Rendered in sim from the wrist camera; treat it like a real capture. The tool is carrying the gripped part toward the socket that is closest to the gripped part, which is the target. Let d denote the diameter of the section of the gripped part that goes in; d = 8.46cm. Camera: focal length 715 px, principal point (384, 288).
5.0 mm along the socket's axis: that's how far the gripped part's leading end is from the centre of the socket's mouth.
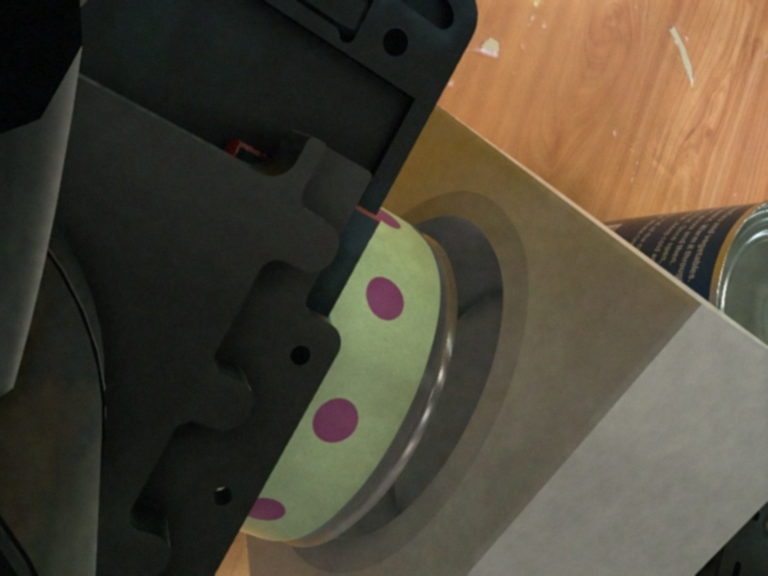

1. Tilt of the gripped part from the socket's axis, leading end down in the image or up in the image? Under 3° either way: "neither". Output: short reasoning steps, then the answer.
Leading end at (348, 379)
10 mm back along its center line: (316, 364)
If it were straight, that would be at (316, 365)
The difference has a component of 0.8 px up in the image
At about 4.03 px/mm, that's 0.8 / 4.03 = 0.2 mm
Its back end leans asin(0.2 / 10) = 1° that way, so its leading end points down in the image
=> neither
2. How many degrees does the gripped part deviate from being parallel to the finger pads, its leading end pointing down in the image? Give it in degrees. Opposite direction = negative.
+2
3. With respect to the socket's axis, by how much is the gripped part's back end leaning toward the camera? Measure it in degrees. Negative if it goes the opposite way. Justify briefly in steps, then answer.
If it were straight, the gripped part would be seen about 63° from end-on
It's seen about 63° from end-on
Its back end leans 63 - 63 = 0°
=> 0
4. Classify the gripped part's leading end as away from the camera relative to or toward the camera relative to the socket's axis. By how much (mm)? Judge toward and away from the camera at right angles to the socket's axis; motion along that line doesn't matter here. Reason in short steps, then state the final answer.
Leading end at (348, 379), socket at (381, 366)
Gap along the axis ≈ 5.0 mm
Pushed straight in, it lands at (364, 386)
Its miss has a component of 6.9 px away from the camera
Scale that way ≈ 1.88 px/mm
Offset = 6.9 / 1.88 = 3.7 mm
=> away, 3.7 mm
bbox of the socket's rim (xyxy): [288, 216, 502, 539]
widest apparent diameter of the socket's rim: 346 px
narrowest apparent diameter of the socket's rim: 171 px
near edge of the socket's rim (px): (477, 407)
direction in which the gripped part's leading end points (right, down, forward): [0.78, 0.44, 0.44]
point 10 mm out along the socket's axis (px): (349, 351)
